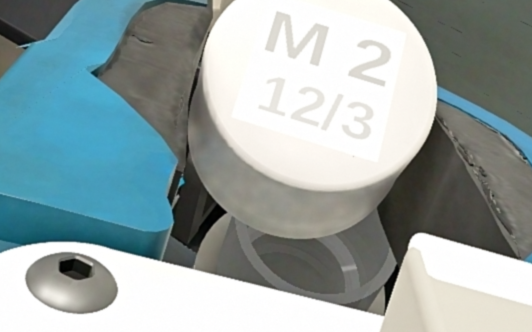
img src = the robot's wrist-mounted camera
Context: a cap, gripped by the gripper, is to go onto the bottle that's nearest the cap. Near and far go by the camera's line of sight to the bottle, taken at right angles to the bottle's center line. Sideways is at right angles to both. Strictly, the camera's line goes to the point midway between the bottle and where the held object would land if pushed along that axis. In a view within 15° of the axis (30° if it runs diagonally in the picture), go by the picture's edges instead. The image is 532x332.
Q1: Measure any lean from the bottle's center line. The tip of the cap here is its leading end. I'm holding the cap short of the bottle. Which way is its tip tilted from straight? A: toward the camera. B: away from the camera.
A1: B

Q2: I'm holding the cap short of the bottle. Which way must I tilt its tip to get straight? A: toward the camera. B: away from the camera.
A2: A

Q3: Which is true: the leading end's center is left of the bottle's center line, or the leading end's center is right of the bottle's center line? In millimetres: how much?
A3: 11 mm left

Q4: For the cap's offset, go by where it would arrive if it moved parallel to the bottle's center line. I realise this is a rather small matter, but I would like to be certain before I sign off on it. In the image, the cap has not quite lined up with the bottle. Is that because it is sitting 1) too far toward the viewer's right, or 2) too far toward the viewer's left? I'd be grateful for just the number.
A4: 2

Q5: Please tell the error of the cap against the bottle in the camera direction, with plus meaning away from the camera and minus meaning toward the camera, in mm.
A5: +3 mm

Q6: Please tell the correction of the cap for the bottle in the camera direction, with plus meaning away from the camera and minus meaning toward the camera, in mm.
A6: -3 mm
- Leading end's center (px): [295, 131]
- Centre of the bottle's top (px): [318, 223]
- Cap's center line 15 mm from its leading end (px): [309, 101]
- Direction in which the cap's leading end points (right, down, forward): [-0.12, 0.45, 0.89]
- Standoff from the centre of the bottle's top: 21 mm
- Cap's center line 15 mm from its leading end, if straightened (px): [314, 82]
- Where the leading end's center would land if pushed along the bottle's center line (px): [273, 189]
